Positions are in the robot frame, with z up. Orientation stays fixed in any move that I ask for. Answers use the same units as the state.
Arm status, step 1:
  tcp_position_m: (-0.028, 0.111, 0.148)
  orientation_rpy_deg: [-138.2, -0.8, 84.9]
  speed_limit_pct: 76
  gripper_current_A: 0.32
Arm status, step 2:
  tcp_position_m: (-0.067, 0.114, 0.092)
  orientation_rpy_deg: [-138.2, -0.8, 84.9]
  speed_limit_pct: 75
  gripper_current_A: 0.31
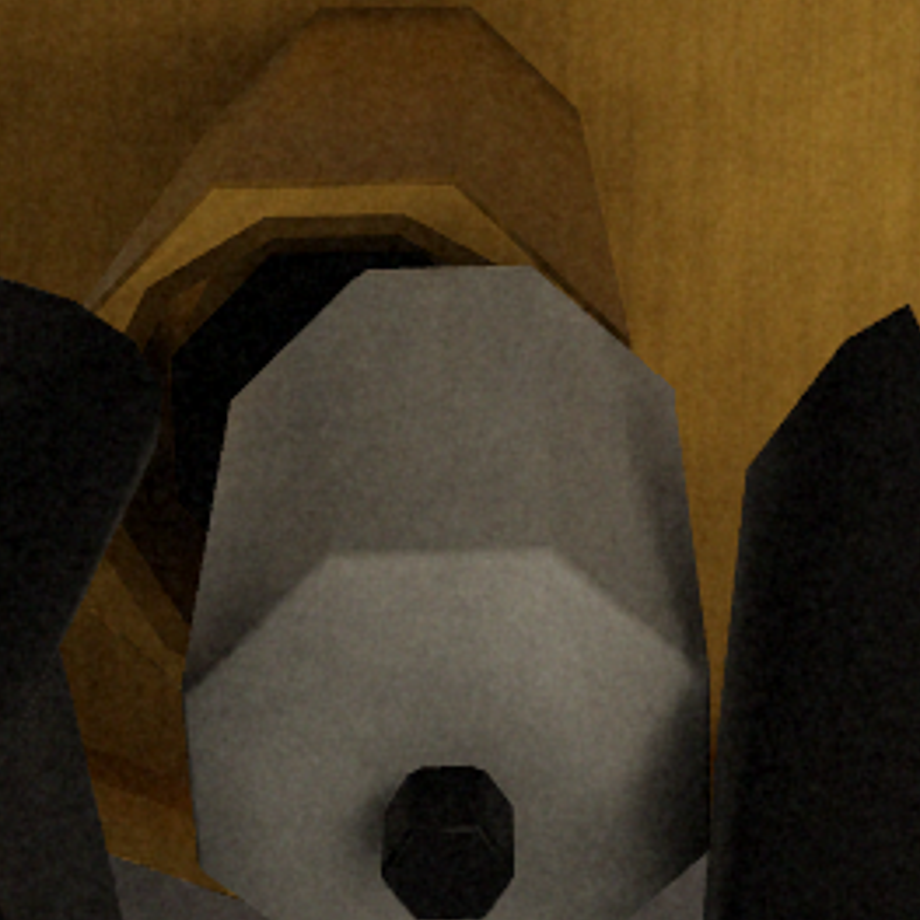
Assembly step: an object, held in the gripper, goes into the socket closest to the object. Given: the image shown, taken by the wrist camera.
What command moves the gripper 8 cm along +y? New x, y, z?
(-0.067, 0.194, 0.092)
